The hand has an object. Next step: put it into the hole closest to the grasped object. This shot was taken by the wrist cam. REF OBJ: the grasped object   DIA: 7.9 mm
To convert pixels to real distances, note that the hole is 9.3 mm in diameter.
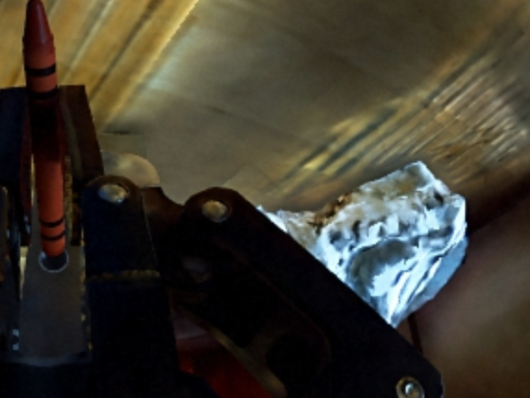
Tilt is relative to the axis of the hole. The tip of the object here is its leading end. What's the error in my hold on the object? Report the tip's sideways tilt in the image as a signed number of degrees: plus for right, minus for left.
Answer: -2.4°
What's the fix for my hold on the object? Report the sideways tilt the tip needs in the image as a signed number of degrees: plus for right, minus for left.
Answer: 2.4°
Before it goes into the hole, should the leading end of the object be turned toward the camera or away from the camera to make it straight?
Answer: away
